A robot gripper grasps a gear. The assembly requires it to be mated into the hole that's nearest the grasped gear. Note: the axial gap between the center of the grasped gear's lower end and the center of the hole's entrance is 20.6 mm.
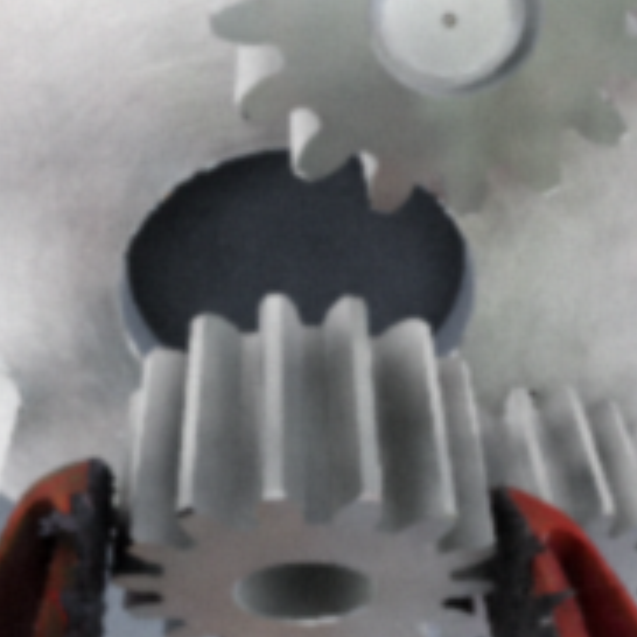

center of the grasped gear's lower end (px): x=302, y=411
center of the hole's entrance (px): x=298, y=307
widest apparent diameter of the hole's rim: 355 px
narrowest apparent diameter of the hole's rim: 277 px
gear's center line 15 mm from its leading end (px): x=304, y=515
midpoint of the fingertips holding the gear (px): x=300, y=522
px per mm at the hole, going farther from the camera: 5.5
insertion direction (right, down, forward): [0.05, -0.67, 0.74]
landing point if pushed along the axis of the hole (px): x=298, y=307
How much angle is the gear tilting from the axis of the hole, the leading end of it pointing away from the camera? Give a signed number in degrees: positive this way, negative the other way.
-7.0
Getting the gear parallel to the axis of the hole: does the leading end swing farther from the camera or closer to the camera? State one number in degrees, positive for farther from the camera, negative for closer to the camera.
7.0
